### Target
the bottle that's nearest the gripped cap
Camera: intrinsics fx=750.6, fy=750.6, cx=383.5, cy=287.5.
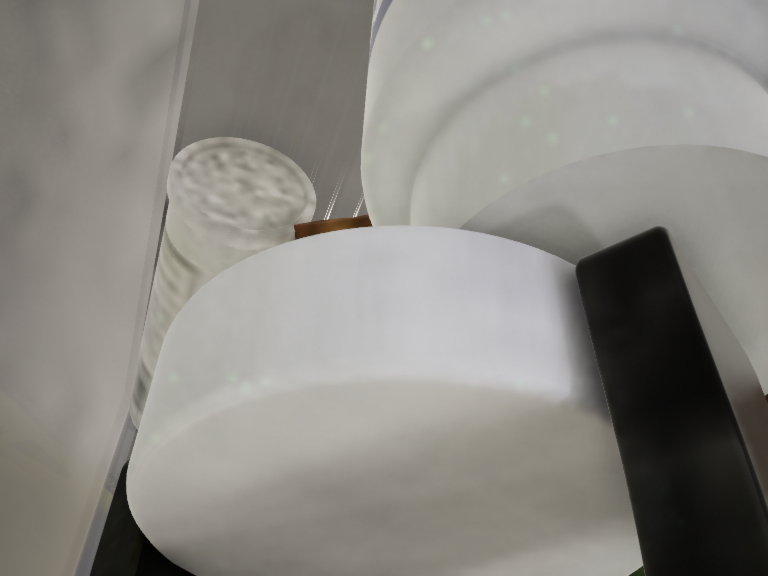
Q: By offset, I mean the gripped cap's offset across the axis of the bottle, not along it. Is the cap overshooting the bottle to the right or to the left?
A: left
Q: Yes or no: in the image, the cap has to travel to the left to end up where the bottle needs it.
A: No
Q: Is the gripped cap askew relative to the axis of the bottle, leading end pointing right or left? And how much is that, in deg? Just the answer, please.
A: 1° right
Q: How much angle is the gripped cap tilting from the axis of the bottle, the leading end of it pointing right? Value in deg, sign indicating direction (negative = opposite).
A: +1
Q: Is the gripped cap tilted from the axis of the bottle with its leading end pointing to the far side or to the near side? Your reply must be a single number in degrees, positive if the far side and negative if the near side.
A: -2
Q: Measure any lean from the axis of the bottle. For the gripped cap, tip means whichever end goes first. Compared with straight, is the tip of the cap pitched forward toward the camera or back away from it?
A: The tip is pitched forward toward the camera.
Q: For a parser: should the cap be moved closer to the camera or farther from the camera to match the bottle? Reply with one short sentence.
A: It should be moved closer to the camera.
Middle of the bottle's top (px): [625, 325]
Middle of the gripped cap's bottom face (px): [404, 400]
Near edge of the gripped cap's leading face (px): [347, 224]
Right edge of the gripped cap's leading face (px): [654, 376]
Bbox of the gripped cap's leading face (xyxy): [160, 222, 653, 511]
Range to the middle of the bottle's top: 7.5 cm
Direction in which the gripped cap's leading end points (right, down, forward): [0.02, -0.73, 0.68]
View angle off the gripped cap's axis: 56°
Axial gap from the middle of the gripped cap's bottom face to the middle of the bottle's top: 4.2 mm
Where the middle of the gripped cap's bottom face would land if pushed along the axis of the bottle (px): [404, 367]
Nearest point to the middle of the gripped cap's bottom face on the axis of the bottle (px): [635, 359]
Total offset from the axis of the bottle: 21.9 mm
